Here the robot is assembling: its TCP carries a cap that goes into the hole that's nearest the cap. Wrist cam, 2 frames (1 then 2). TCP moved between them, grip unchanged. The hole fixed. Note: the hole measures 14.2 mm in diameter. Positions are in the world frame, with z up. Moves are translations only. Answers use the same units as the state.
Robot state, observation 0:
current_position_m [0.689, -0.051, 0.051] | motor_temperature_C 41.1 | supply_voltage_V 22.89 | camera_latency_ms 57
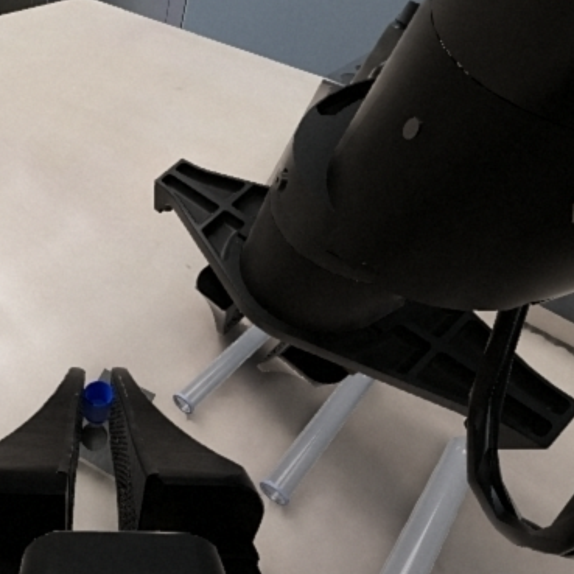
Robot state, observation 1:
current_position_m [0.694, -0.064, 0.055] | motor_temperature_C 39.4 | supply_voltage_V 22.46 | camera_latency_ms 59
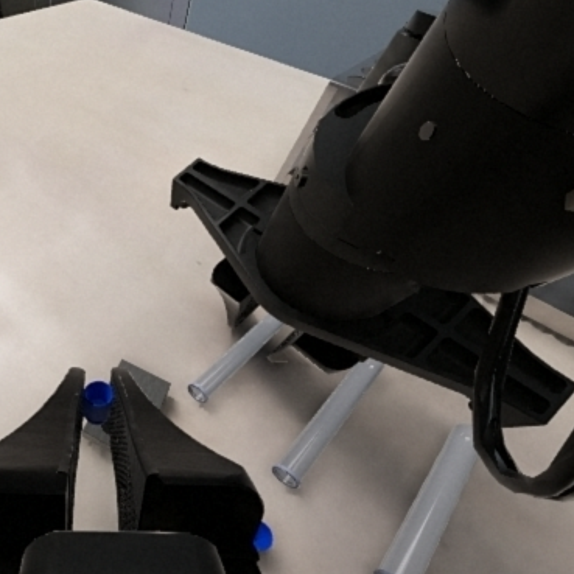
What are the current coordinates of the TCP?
[0.694, -0.064, 0.055]
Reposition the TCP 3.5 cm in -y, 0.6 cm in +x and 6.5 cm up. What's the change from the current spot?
[0.006, -0.035, 0.065]
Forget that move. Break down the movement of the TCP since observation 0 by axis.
[0.005, -0.013, 0.004]
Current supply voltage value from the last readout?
22.46 V
